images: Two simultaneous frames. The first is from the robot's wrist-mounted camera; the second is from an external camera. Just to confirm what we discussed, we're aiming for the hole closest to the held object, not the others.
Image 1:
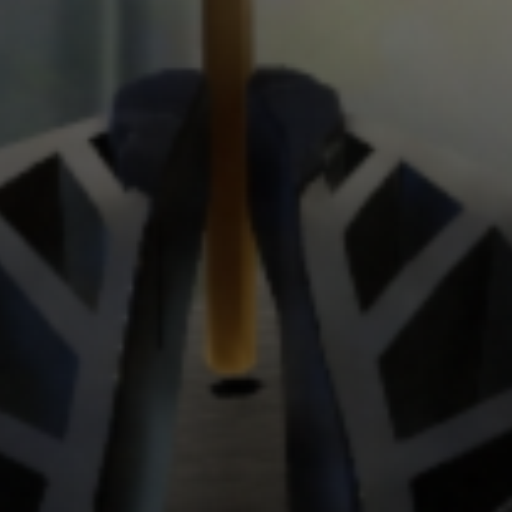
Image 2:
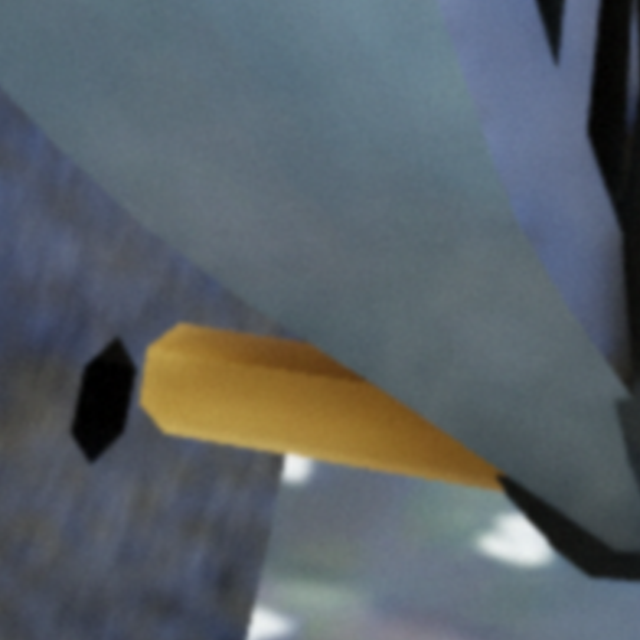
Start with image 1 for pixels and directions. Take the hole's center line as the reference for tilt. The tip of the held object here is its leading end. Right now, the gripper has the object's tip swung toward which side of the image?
Left
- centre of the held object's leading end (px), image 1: [230, 363]
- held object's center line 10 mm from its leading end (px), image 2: [363, 409]
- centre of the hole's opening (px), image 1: [236, 387]
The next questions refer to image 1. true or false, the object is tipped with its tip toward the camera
false
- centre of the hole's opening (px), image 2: [104, 400]
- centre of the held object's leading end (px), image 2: [172, 378]
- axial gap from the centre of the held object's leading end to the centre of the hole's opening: 3.5 mm
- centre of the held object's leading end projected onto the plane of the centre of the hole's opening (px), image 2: [102, 360]
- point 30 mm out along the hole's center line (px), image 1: [201, 96]
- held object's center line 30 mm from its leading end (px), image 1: [228, 75]
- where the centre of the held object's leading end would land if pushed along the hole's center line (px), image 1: [234, 395]
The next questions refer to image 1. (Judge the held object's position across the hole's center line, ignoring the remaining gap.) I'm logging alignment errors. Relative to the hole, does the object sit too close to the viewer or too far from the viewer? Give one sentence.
It sits too close to the viewer.
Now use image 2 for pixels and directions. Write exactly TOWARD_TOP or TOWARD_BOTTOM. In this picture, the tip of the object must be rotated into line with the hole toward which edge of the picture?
TOWARD_TOP
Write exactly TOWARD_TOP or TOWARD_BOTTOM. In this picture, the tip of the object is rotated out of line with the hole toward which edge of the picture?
TOWARD_BOTTOM
